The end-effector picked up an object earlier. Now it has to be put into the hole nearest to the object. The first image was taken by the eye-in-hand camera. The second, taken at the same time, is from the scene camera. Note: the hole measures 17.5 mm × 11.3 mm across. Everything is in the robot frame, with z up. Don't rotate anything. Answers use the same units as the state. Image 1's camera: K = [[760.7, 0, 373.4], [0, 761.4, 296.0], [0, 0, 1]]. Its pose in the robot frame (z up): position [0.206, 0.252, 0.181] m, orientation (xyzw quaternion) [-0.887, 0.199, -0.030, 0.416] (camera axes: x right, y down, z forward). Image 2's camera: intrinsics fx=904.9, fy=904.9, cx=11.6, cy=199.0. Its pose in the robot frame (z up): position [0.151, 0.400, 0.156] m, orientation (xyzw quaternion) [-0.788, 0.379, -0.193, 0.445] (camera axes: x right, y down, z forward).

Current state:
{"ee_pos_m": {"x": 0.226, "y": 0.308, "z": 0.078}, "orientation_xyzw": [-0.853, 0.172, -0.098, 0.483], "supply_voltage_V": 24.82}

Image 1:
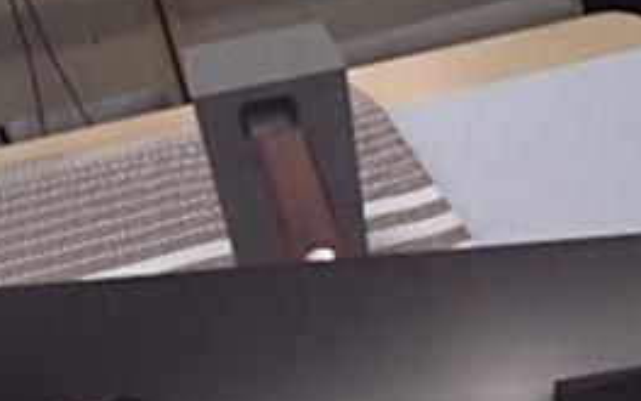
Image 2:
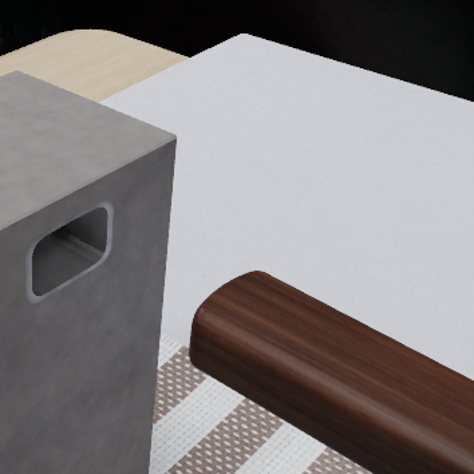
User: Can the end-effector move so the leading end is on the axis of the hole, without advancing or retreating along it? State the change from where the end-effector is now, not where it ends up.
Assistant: {"x": 0.000, "y": 0.000, "z": -0.004}
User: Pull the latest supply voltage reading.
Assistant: 24.82 V
